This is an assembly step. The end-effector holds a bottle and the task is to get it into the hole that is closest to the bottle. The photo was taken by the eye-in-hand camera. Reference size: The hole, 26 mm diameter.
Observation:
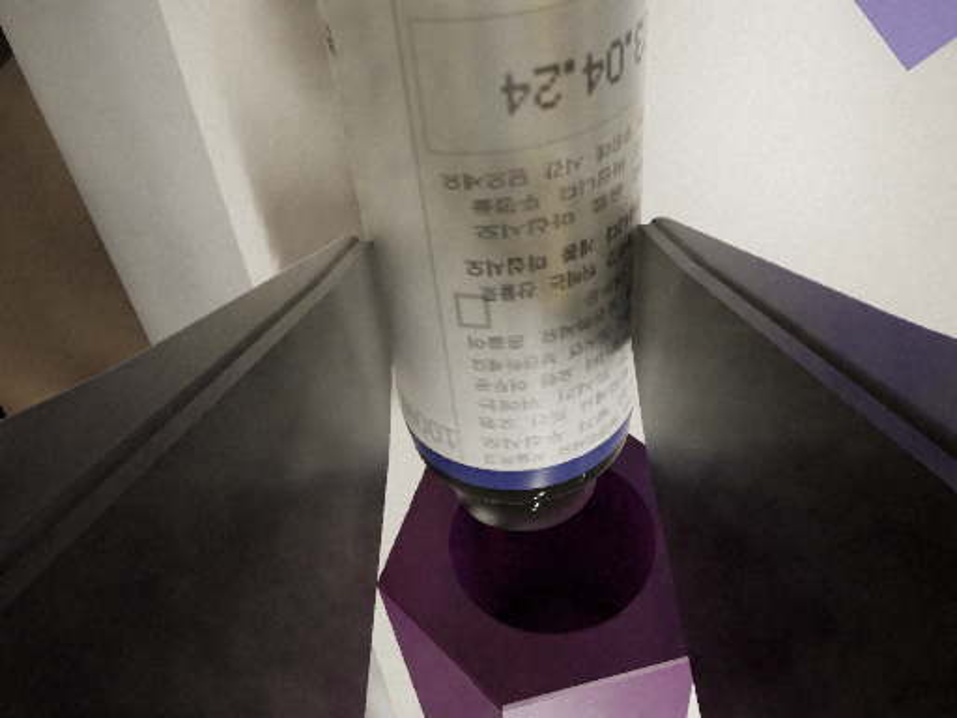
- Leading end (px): (524, 474)
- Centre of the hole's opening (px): (551, 537)
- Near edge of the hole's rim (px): (561, 633)
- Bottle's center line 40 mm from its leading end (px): (496, 150)
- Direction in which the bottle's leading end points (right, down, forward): [0.09, 0.76, 0.65]
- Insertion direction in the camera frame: [0.10, 0.69, 0.72]
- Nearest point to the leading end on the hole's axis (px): (545, 460)
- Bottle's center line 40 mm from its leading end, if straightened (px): (492, 176)
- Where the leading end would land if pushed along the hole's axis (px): (532, 550)
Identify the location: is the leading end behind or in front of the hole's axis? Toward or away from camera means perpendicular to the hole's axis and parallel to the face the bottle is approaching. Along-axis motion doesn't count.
In front
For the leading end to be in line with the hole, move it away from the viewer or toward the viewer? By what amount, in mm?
Away, 2 mm
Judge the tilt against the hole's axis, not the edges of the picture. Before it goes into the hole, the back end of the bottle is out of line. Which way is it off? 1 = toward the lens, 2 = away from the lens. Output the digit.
2
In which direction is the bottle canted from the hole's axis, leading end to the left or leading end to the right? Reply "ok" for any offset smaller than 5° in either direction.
ok
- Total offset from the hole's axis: 3 mm
